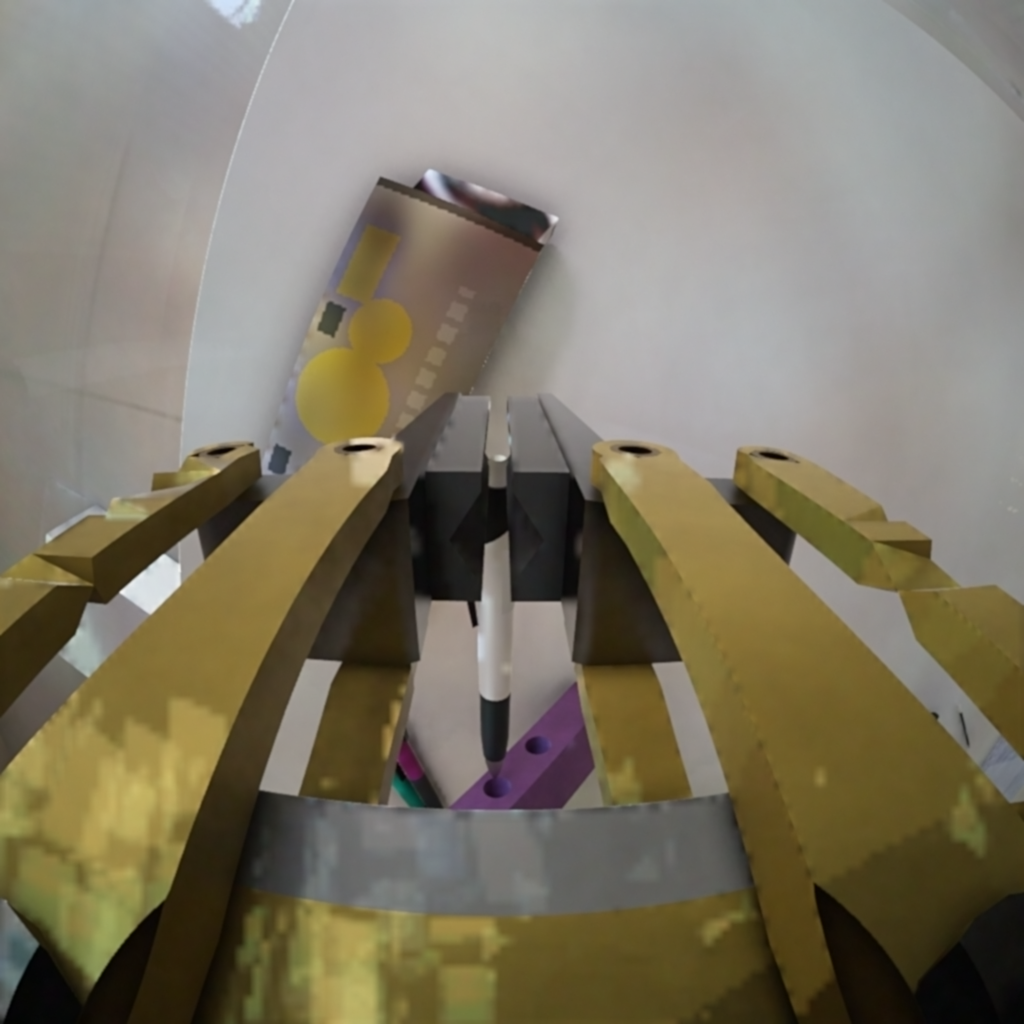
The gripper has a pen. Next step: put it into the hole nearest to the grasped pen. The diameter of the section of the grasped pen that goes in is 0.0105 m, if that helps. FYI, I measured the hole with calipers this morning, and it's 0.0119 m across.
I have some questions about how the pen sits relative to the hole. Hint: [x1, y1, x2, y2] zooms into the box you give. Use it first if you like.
[420, 700, 530, 810]
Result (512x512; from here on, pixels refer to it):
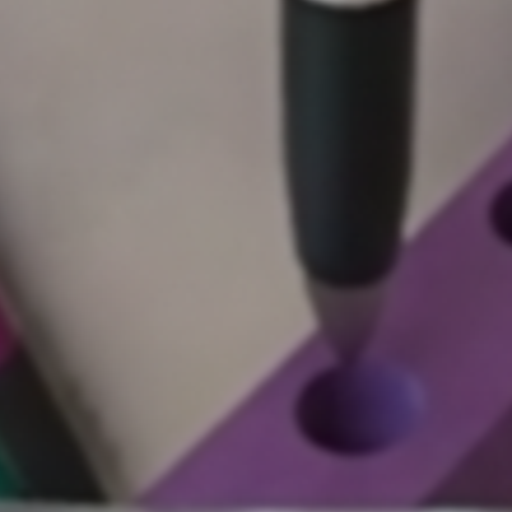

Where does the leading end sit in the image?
x=347, y=359

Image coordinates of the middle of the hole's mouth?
x=358, y=407

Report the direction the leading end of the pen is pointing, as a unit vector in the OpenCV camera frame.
[-0.03, 0.89, 0.45]

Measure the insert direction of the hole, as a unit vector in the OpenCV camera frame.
[0.10, 0.94, 0.34]

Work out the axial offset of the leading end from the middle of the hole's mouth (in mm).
7.0

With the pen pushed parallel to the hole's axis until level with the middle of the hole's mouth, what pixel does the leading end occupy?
x=356, y=406

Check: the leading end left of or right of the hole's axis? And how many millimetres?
0.2 mm left

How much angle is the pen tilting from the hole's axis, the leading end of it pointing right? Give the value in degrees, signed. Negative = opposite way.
-5.8

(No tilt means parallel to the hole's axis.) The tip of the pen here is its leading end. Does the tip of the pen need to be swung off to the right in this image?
Yes.

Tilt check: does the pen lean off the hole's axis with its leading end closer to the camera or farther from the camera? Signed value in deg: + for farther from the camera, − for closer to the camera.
+7.7

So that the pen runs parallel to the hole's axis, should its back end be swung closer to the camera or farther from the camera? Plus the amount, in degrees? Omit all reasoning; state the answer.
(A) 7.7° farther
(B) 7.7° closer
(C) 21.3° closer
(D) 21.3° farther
A
